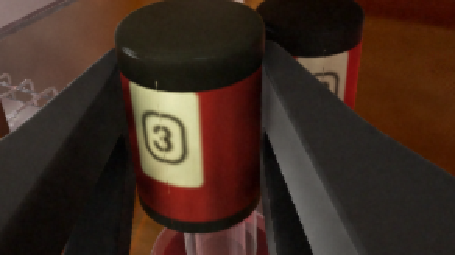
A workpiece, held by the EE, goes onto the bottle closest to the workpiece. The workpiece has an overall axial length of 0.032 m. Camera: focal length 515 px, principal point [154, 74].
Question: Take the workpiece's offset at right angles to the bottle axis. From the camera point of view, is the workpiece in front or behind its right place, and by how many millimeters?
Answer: Behind, 1.5 mm
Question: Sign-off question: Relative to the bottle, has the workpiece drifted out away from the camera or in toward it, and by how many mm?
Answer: Out away from the camera, 1.5 mm
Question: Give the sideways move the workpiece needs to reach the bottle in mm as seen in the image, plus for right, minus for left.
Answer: +3.2 mm
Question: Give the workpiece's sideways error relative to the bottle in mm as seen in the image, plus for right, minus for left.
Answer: -3.2 mm
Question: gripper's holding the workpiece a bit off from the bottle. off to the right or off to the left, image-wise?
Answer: to the left
